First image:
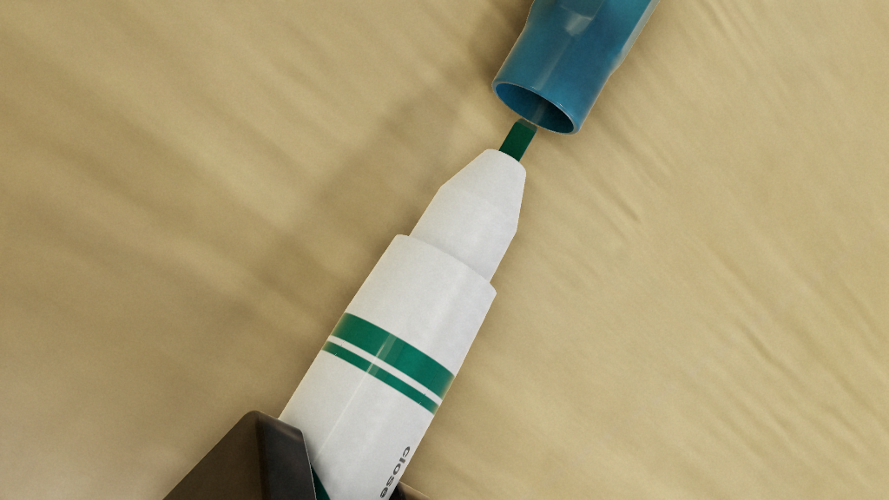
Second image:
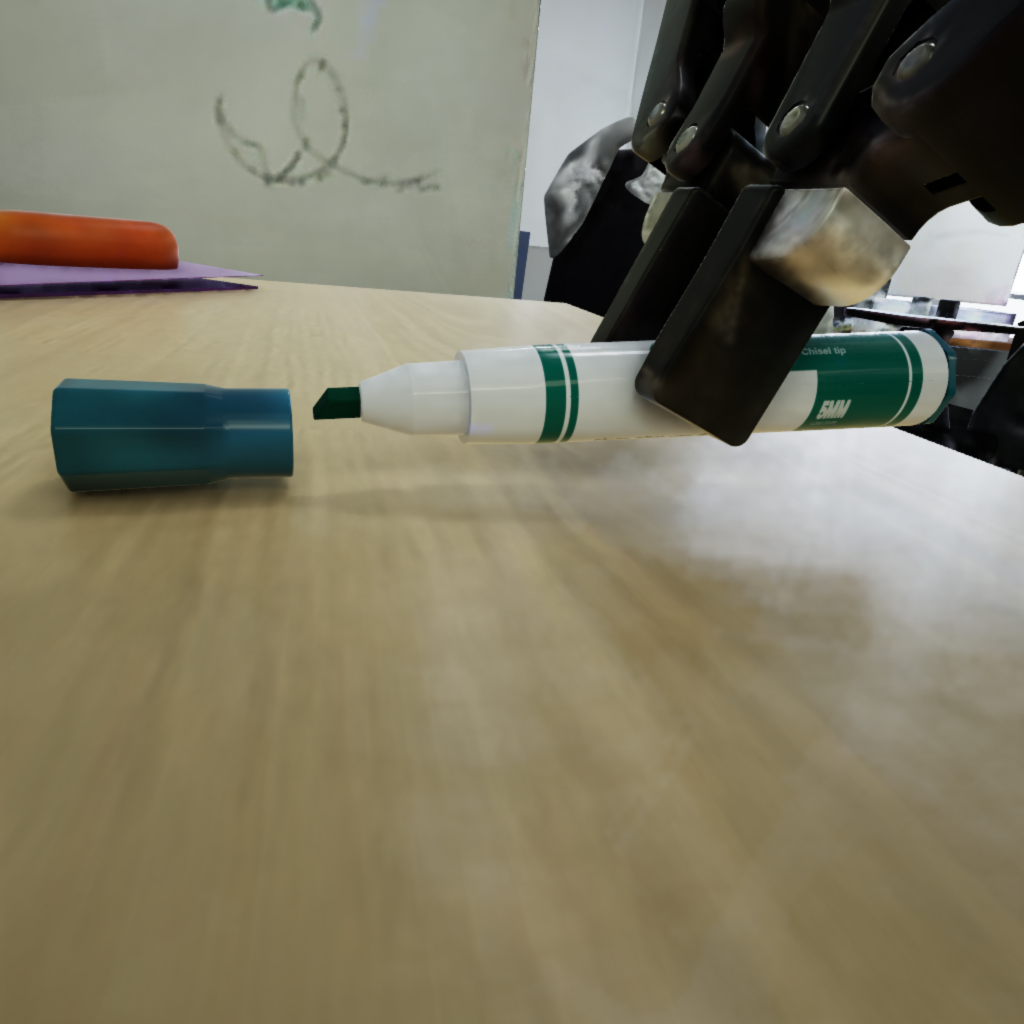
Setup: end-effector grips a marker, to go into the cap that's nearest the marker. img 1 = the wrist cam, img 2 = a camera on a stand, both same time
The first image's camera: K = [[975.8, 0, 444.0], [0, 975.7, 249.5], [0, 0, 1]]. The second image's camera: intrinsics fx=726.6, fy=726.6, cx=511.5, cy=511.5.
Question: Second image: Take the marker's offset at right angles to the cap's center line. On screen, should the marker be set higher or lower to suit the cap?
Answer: lower
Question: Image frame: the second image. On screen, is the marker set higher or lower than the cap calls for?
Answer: higher
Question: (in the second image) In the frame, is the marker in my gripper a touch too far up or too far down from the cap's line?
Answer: up
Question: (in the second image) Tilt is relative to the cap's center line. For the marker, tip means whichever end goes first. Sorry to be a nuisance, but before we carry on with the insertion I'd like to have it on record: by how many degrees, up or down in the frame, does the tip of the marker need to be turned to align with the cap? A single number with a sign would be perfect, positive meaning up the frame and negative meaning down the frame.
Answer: +2°
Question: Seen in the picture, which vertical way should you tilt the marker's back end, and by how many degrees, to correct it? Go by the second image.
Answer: Down, 2°
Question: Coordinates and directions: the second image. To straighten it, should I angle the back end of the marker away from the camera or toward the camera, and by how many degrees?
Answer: Away from the camera, 3 degrees
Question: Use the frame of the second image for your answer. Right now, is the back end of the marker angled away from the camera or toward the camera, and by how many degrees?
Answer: Toward the camera, 3 degrees
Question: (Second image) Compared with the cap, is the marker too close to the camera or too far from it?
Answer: Too close
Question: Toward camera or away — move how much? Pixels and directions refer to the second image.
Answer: 4 mm away from the camera.
